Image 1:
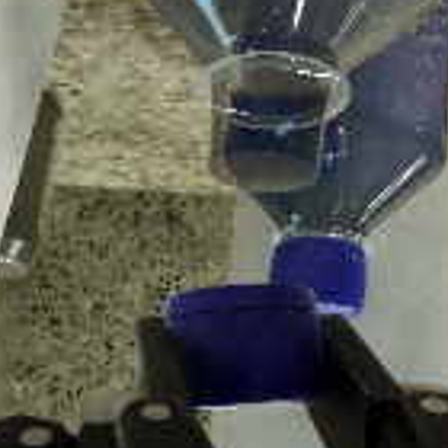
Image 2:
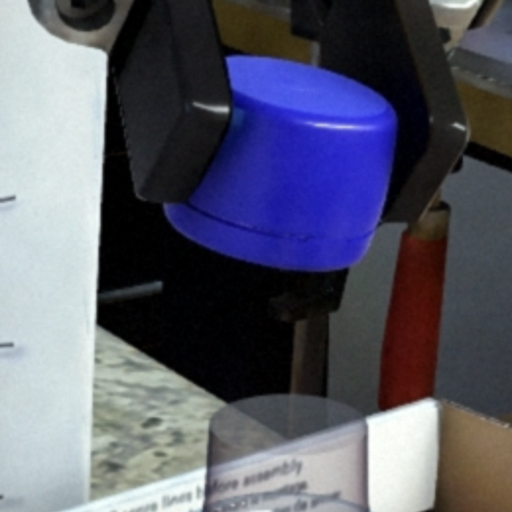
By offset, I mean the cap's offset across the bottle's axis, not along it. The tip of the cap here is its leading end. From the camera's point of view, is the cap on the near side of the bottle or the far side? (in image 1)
The near side.

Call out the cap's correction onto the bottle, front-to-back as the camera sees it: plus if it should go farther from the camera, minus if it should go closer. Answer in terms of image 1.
+3.7 mm

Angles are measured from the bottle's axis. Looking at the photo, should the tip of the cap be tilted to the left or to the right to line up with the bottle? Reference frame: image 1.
To the right.

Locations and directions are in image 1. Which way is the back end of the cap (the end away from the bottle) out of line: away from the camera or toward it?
Away from the camera

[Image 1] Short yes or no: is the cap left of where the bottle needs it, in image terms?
Yes

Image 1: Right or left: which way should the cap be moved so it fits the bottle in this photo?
right

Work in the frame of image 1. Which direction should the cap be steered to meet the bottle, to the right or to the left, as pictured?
It should be steered to the right.
